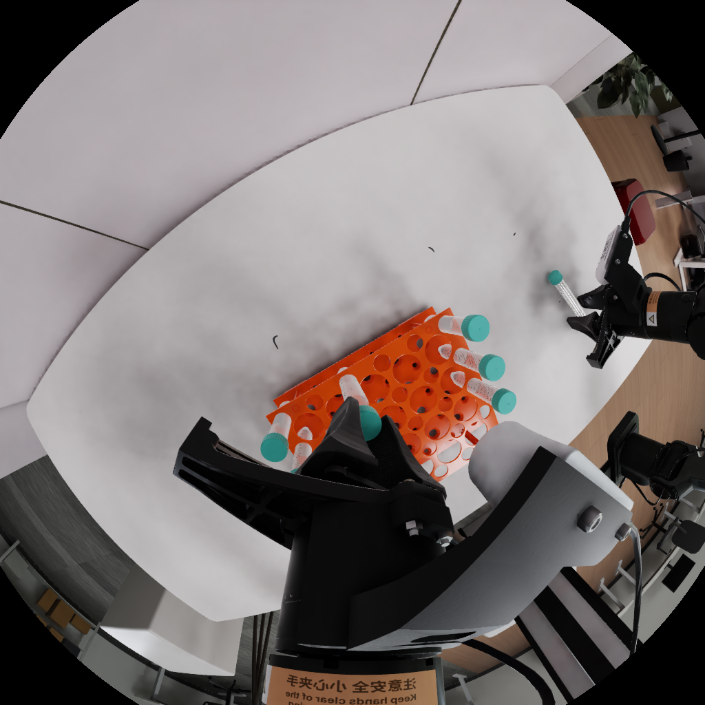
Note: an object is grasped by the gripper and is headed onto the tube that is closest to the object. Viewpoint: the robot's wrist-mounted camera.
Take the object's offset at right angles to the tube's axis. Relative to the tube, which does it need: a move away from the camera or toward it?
toward

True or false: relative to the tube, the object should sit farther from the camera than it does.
False

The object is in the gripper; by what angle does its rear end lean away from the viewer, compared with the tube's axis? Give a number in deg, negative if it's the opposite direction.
0.4
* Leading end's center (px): [362, 420]
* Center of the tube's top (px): [357, 404]
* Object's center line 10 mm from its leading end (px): [365, 426]
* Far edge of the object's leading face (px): [368, 433]
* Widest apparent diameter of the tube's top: 23 px
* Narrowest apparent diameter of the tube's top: 22 px
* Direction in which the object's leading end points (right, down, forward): [-0.13, -0.16, 0.98]
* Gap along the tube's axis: 21 mm
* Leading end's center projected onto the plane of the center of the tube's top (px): [358, 409]
